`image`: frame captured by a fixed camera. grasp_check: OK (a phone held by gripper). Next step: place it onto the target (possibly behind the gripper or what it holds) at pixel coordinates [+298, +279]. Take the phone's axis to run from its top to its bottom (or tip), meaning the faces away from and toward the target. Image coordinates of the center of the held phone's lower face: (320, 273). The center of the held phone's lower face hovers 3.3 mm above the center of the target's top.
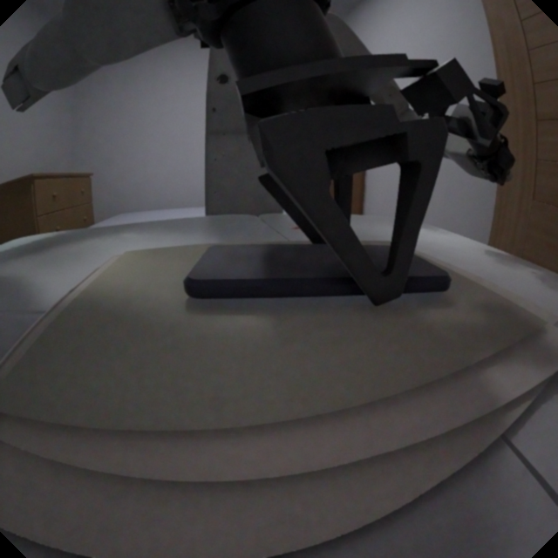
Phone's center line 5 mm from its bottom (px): (321, 264)
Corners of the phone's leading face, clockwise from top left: (208, 257), (397, 257), (454, 293), (181, 301)
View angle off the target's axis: 69 degrees
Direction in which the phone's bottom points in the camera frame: [-0.01, 0.94, 0.35]
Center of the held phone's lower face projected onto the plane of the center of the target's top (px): (320, 278)
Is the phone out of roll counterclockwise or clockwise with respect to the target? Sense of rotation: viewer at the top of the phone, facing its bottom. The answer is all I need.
Clockwise
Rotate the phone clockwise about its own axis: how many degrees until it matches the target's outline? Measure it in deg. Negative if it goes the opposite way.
-8
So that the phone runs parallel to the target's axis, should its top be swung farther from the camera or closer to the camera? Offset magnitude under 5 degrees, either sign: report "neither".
neither
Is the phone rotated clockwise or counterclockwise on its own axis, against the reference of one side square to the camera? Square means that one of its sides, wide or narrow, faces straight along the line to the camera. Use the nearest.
Counterclockwise
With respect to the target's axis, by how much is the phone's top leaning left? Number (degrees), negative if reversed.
+1
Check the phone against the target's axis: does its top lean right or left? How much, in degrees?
Left, 1 degree
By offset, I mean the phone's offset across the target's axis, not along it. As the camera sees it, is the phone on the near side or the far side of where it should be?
the far side
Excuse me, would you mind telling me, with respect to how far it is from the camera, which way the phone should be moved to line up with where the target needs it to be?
Nearer the camera
